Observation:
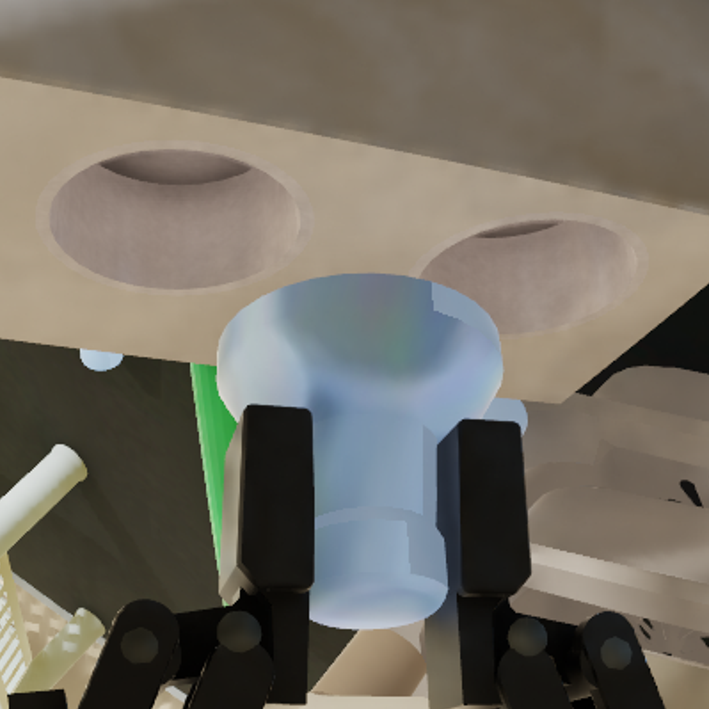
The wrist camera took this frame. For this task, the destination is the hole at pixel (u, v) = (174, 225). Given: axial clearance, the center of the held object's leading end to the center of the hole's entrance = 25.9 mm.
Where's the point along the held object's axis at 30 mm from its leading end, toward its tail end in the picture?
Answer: [370, 583]
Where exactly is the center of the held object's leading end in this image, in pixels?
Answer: [359, 356]
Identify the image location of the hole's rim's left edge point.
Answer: [50, 229]
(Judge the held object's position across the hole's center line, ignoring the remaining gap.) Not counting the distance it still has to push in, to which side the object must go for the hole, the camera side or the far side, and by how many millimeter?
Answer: To the far side, 9 mm.
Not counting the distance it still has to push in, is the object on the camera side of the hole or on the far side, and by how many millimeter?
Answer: On the camera side, 9 mm.
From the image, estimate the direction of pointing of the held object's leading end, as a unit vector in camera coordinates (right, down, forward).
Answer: [-0.06, -0.81, 0.59]
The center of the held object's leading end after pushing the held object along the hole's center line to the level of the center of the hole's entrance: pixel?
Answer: [346, 186]
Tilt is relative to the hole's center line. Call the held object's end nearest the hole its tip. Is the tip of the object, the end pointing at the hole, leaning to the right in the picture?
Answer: Yes
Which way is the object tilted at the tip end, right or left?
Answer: Right
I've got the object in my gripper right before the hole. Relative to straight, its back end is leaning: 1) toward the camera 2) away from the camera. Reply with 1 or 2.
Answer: 1
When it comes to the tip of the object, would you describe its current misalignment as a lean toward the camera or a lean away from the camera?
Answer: Away
